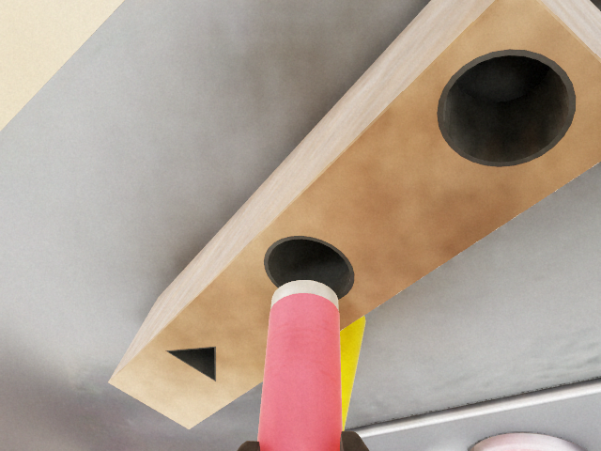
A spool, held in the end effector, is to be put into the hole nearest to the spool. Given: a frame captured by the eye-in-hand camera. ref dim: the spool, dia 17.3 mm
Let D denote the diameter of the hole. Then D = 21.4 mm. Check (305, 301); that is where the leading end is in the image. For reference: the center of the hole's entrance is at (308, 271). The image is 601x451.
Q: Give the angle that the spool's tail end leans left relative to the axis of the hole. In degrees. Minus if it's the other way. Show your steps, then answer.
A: Leading end at (305, 301)
30 mm back along its center line: (301, 408)
If it were straight, that would be at (272, 404)
The difference has a component of 29.0 px right
At about 4.68 px/mm, that's 29.0 / 4.68 = 6.2 mm
Its tail end leans asin(6.2 / 30) = 12° that way, so its leading end points left
So: -12
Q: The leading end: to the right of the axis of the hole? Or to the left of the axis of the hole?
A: right
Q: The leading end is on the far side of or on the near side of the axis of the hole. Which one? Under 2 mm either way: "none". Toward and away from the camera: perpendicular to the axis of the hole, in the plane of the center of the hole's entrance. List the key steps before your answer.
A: Leading end at (305, 301), hole at (308, 271)
Gap along the axis ≈ 4.5 mm
Pushed straight in, it lands at (309, 288)
Its miss has a component of 16.3 px to the far side
Scale that way ≈ 2.63 px/mm
Offset = 16.3 / 2.63 = 6.2 mm
So: far side
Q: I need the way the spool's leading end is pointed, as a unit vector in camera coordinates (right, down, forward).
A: [0.03, -0.66, 0.75]
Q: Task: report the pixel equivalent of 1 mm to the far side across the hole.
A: 2.7
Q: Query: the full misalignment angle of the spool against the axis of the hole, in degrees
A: 12 deg
